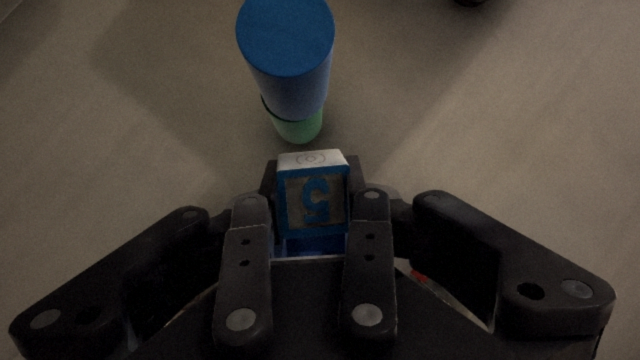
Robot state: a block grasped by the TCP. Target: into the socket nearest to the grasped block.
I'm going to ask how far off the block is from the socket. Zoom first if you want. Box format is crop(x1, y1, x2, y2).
crop(220, 140, 400, 320)
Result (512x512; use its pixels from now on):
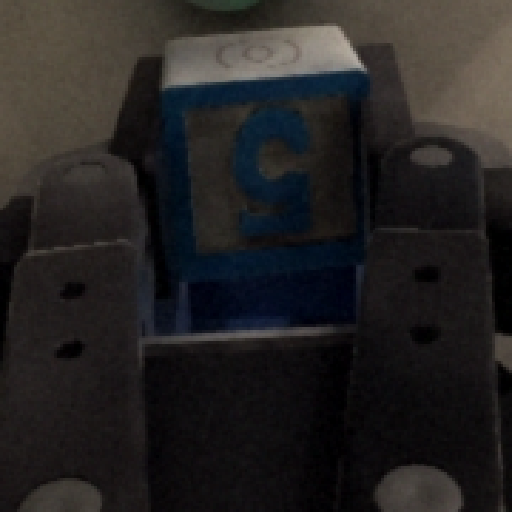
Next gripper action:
Swing the block's tail end 3° right and 13° to the near side, pivoting on its leading end. Twist it 4° clockwise, as seen from its tail end. Move the block 0.3 cm to the far side. Then slide it straight in.
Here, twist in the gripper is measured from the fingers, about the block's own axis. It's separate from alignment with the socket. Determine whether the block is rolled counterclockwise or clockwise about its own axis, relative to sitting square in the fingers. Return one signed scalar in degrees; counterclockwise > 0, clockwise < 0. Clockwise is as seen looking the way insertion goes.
5
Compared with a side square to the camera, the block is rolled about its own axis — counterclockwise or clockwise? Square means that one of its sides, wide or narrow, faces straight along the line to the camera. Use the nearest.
counterclockwise
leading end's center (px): (271, 233)
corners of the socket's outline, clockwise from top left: (184, 242), (356, 237), (373, 360), (172, 366)
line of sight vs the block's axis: 67°
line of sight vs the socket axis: 51°
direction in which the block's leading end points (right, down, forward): [0.07, 0.95, 0.30]
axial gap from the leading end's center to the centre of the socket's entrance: 1.5 cm
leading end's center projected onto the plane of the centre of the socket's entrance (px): (274, 306)
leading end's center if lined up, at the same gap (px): (269, 224)
